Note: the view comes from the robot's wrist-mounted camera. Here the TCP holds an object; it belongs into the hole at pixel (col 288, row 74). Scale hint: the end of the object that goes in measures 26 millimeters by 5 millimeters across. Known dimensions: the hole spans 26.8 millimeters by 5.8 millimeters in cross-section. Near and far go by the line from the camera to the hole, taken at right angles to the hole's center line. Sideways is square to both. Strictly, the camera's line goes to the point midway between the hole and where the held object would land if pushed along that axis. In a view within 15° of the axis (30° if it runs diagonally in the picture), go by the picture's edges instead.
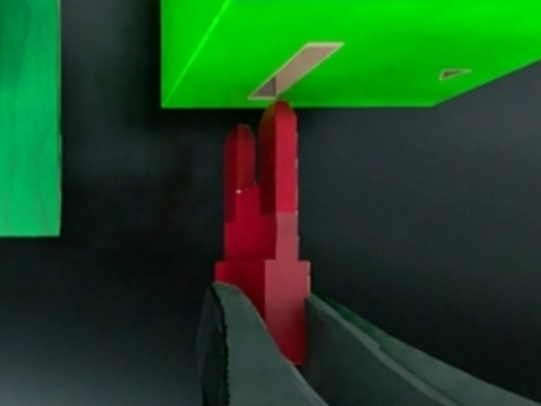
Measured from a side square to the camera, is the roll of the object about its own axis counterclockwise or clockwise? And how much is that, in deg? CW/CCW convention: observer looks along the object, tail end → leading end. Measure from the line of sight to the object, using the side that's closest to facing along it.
27° clockwise
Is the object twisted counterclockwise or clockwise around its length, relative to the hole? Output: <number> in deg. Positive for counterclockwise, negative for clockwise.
-6
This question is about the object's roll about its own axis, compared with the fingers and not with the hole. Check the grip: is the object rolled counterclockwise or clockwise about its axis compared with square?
clockwise
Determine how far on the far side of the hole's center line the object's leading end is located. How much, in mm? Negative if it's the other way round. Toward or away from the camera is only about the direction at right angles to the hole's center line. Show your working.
Leading end at (256, 116), hole at (288, 74)
Gap along the axis ≈ 3.1 mm
Pushed straight in, it lands at (256, 103)
Its miss has a component of 24.4 px farther from the camera
Scale that way ≈ 1.42 px/mm
Offset = 24.4 / 1.42 = 17.2 mm
Answer: 17.2
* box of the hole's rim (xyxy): [250, 46, 338, 96]
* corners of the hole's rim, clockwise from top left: (250, 96), (306, 46), (338, 46), (275, 96)
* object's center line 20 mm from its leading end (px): (257, 196)
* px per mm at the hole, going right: 5.4
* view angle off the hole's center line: 70°
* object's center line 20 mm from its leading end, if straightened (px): (257, 196)
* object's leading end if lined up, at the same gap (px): (289, 89)
